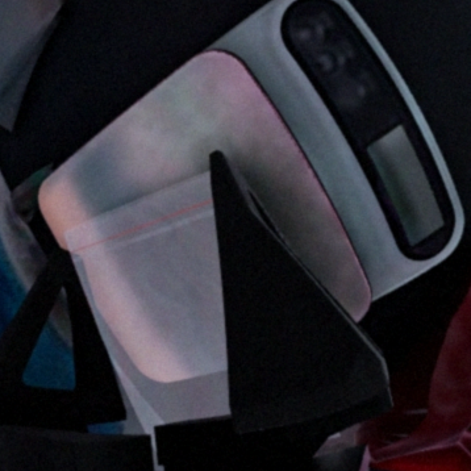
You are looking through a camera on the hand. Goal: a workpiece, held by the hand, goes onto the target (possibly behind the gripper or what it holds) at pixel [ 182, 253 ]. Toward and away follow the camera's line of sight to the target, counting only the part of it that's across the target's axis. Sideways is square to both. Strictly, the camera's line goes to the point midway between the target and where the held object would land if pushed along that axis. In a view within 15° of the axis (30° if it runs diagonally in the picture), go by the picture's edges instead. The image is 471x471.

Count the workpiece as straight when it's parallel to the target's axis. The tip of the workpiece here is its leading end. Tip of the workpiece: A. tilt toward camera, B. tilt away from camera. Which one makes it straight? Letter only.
A
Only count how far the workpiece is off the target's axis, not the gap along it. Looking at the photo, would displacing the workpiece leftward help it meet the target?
Yes
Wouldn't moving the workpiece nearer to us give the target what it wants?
Yes
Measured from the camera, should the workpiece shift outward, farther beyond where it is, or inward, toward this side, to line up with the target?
Inward
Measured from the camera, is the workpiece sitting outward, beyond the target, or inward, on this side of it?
Outward
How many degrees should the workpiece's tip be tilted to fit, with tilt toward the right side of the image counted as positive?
-12°
